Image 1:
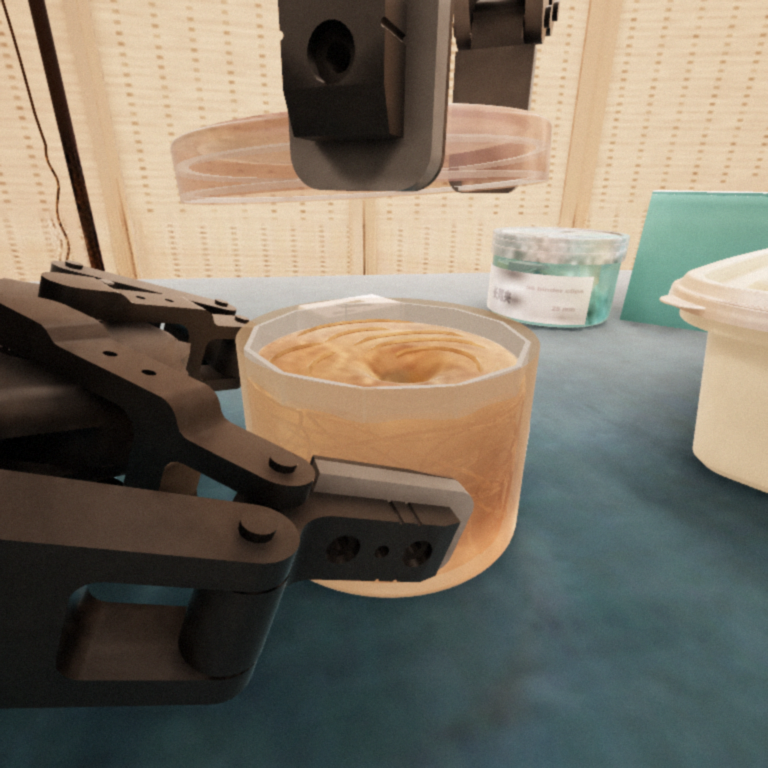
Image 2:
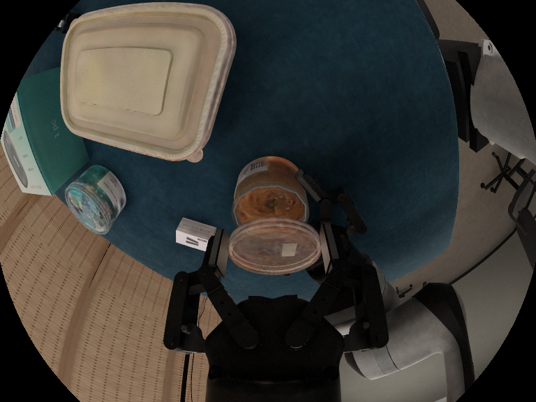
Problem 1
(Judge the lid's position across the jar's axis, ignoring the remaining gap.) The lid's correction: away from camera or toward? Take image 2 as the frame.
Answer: Toward the camera.
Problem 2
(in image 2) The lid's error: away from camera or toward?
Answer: Away from the camera.
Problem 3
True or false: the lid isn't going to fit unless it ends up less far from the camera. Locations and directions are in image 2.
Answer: True
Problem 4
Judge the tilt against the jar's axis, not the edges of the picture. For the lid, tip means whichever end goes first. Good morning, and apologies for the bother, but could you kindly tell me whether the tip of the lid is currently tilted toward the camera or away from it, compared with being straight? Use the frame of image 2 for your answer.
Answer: Toward
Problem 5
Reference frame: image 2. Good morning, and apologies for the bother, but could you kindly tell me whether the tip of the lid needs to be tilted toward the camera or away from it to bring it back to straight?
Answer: Away
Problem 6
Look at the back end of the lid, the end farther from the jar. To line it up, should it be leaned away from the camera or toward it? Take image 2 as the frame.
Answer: Toward it
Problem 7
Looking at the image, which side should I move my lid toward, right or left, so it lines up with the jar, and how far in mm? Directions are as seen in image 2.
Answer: Left, 3.8 mm
